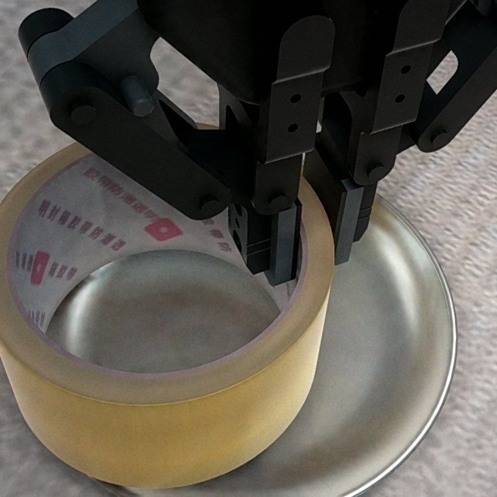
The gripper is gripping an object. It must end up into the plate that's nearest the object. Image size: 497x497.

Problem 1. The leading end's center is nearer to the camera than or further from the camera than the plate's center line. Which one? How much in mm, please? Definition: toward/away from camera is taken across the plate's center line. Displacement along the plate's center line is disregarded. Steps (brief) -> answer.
Leading end at [168, 346], plate at [244, 313]
Gap along the axis ≈ 3.2 mm
Pushed straight in, it lands at [168, 351]
Its miss has a component of 33.4 px nearer to the camera
Scale that way ≈ 2.73 px/mm
Offset = 33.4 / 2.73 = 12.2 mm
Final answer: nearer, 12.2 mm
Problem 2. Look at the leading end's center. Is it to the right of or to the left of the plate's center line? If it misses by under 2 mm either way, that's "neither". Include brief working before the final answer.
Leading end at [168, 346], plate at [244, 313]
Gap along the axis ≈ 3.2 mm
Pushed straight in, it lands at [168, 351]
Its miss has a component of 77.6 px to the left
Scale that way ≈ 3.18 px/mm
Offset = 77.6 / 3.18 = 24.4 mm
Final answer: left
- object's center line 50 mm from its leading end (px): [160, 251]
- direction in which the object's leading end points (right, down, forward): [-0.10, 0.59, 0.80]
